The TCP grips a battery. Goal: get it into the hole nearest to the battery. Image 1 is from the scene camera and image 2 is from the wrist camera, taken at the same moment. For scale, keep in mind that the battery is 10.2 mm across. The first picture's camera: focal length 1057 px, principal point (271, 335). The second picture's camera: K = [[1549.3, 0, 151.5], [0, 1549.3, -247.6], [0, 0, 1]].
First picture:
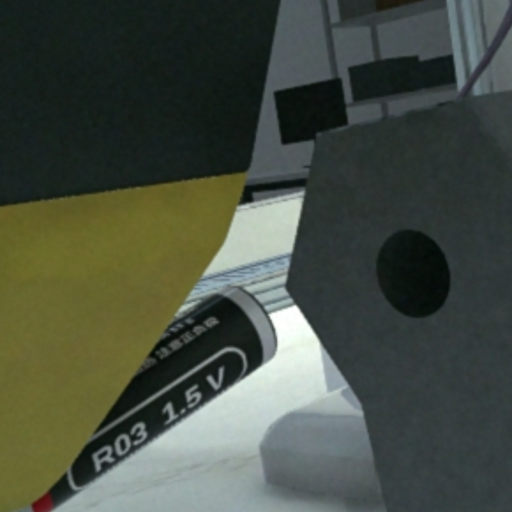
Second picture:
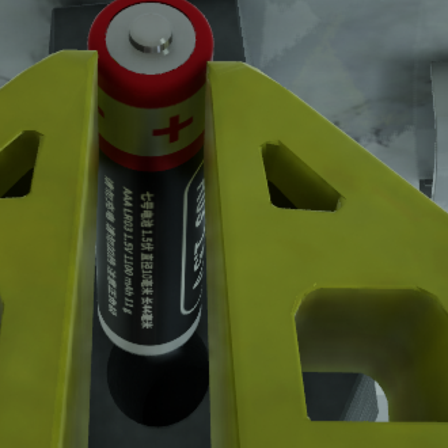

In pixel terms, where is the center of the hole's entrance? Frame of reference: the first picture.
(412, 274)

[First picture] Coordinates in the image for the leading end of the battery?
(250, 320)

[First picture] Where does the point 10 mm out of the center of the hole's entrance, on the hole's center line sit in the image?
(366, 289)

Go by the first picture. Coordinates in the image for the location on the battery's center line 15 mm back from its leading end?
(152, 385)

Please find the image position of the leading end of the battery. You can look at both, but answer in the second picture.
(149, 311)

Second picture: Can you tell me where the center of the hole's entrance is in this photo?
(158, 370)

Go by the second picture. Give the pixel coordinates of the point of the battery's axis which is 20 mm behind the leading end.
(149, 199)

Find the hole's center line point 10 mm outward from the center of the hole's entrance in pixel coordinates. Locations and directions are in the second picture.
(145, 350)

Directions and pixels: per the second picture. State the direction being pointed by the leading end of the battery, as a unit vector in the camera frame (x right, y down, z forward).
[0.00, 0.75, 0.66]

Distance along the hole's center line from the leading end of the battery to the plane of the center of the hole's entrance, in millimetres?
28 mm

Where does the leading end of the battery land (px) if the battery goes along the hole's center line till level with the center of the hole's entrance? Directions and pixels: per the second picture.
(185, 371)

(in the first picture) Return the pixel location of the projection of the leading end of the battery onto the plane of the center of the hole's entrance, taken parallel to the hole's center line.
(393, 273)

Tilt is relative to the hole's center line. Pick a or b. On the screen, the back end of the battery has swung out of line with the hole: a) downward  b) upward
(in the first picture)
a

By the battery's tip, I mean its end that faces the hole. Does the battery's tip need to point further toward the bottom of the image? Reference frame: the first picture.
Yes

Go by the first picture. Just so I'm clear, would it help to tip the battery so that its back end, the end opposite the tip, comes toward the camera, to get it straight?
Yes

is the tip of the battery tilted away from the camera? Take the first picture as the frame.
no

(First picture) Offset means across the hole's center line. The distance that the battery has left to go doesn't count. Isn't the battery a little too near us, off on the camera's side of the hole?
No

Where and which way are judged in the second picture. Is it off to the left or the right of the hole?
right

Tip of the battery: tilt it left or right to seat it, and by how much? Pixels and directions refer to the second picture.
Right by 8°
